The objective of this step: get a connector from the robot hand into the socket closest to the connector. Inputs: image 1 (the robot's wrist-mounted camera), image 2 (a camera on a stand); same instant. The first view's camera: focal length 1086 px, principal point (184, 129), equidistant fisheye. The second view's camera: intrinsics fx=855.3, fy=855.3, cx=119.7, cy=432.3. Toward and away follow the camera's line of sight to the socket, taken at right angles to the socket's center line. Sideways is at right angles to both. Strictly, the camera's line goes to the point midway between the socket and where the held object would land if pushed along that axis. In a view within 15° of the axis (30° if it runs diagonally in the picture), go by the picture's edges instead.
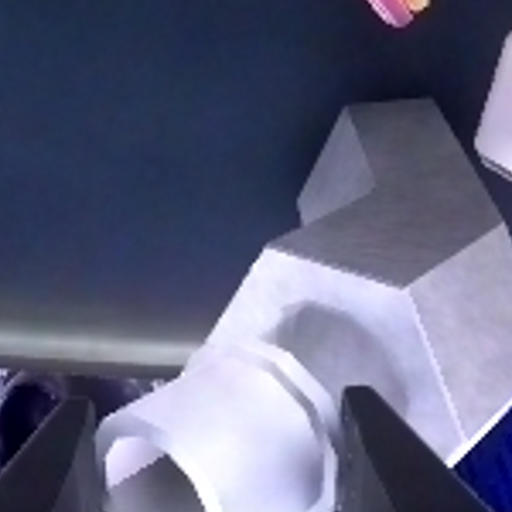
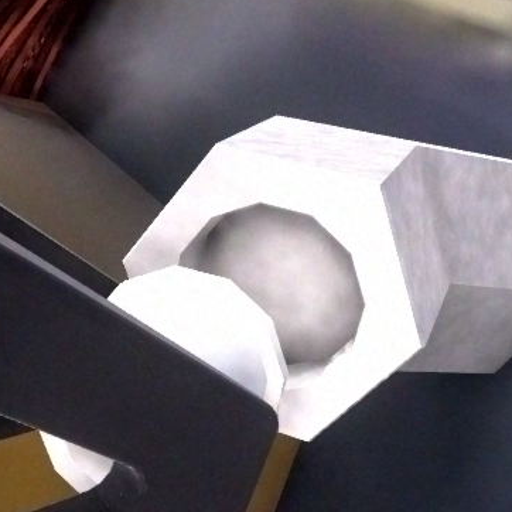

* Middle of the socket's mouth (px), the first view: (324, 391)
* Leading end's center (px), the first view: (266, 432)
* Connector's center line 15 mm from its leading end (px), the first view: (171, 493)
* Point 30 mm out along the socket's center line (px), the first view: (163, 498)
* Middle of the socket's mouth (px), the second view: (264, 302)
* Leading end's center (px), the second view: (183, 369)
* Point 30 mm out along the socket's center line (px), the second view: (176, 395)
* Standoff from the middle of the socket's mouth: 17 mm
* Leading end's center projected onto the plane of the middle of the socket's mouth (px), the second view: (230, 321)
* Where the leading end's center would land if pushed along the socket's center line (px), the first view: (350, 375)
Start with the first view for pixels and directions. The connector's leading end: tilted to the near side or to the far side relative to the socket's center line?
Near side
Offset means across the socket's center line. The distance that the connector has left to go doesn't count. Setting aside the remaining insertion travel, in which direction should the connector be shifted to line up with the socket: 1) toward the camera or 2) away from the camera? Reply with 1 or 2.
2
